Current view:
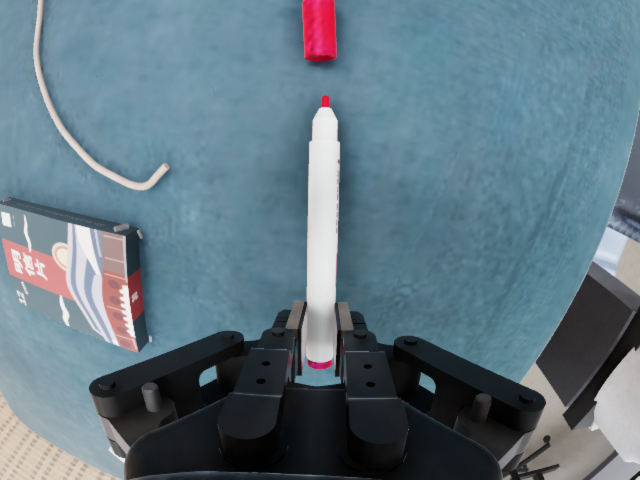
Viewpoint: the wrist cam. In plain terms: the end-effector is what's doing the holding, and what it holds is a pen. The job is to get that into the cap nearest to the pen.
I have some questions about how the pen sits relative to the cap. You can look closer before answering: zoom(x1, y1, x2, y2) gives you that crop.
zoom(300, 20, 420, 140)
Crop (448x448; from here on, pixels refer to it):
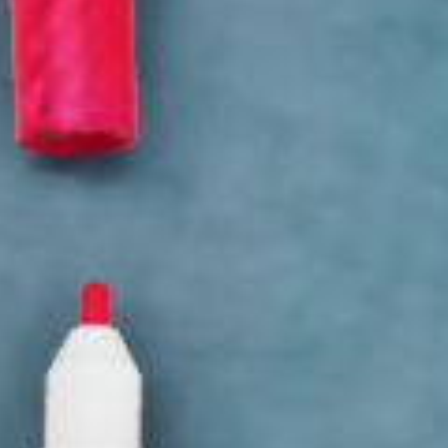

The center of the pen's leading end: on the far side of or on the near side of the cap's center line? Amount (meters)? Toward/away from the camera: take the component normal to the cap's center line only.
Hard to tell from this view: probably between 0.004 m to the near side and 0.008 m to the far side. A closer look or another angle would help.

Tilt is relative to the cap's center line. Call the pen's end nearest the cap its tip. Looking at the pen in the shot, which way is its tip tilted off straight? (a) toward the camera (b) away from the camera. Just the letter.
b

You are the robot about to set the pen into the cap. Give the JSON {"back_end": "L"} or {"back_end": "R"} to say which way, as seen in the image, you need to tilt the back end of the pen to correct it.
{"back_end": "R"}

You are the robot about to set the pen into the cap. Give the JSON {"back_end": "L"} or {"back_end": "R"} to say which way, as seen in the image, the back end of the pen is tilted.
{"back_end": "L"}

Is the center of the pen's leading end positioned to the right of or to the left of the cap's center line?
right

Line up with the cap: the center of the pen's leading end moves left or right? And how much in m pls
left, 0.002 m

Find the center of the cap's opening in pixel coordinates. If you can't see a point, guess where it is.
(77,143)

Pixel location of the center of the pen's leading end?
(95,282)

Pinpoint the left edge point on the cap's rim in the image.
(25,146)

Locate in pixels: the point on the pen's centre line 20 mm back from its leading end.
(92,427)

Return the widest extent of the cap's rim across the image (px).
104 px

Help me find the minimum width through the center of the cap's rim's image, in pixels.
19 px

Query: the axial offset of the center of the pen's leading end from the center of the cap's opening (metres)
0.019 m

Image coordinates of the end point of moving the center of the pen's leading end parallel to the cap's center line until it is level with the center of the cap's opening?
(89,142)

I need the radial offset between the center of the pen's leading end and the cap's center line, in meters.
0.002 m
